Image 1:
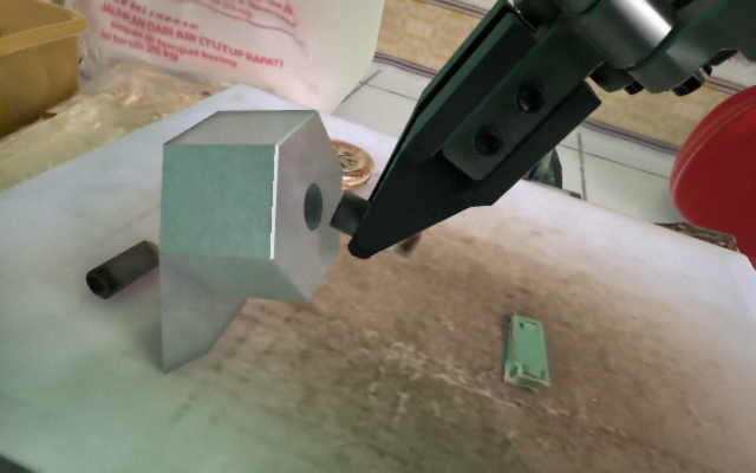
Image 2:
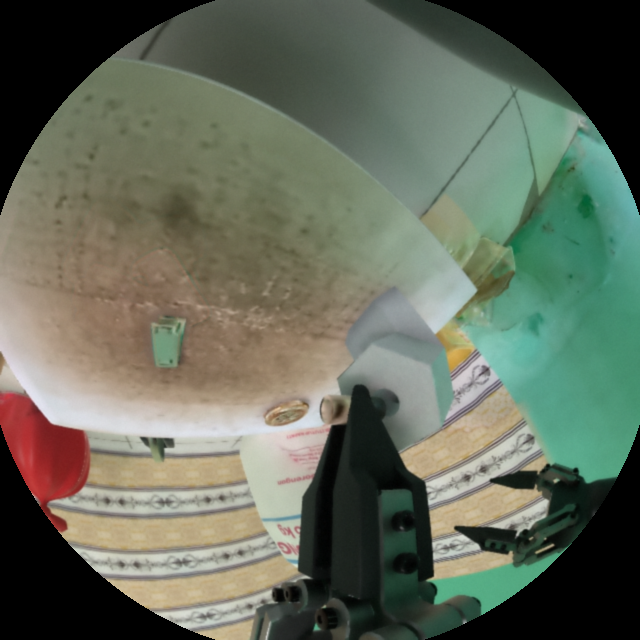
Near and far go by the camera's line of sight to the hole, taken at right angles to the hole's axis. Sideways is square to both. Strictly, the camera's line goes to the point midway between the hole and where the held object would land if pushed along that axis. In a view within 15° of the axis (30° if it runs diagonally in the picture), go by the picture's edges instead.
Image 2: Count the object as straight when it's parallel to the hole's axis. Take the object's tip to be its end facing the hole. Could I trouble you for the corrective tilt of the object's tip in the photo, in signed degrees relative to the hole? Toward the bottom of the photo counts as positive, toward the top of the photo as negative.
-31.0°
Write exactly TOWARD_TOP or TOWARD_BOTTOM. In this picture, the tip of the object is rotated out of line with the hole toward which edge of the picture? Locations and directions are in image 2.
TOWARD_BOTTOM
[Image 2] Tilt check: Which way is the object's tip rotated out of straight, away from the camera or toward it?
The tip is rotated 4.0° toward the camera.
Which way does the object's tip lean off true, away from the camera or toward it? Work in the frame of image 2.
Toward
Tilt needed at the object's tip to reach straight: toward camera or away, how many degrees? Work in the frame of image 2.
Away, 4.0°
